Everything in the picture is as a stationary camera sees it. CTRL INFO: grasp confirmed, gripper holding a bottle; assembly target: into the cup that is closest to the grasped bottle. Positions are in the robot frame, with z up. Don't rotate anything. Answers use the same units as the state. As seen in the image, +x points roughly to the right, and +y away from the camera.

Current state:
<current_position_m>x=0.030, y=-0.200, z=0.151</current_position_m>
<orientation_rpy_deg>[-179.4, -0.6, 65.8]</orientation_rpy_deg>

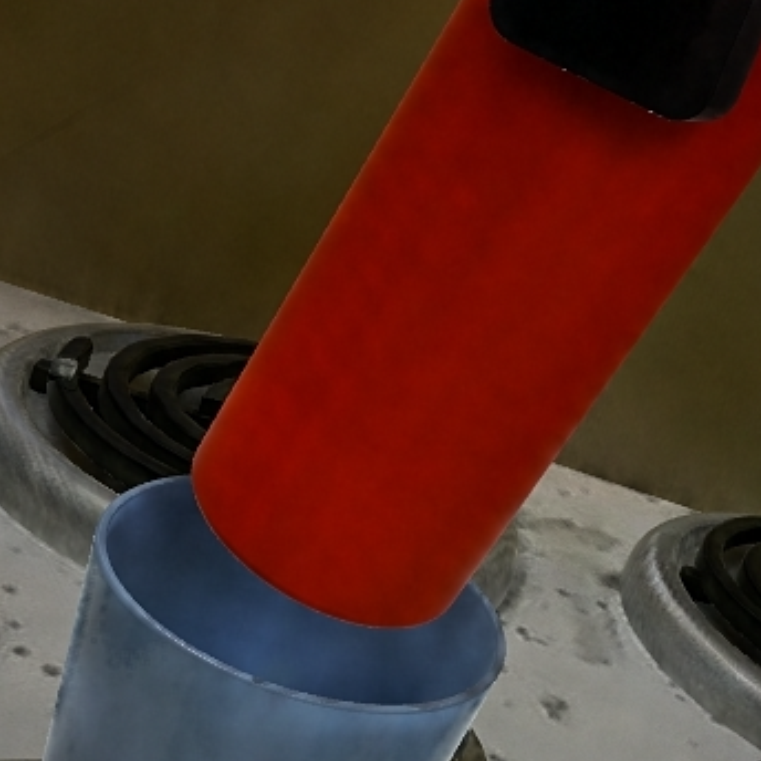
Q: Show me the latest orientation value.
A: [-179.4, -0.6, 65.8]
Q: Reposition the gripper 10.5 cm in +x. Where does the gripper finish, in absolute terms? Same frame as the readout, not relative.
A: x=0.135, y=-0.200, z=0.151
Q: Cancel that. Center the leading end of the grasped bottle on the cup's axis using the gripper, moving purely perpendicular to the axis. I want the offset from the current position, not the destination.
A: x=0.001, y=0.001, z=0.000
